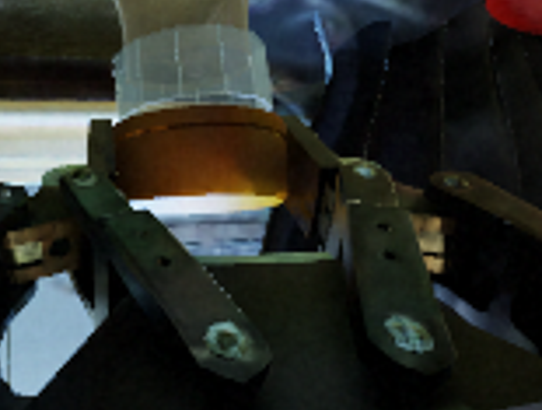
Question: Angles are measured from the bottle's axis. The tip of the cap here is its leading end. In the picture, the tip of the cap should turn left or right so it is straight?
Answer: left
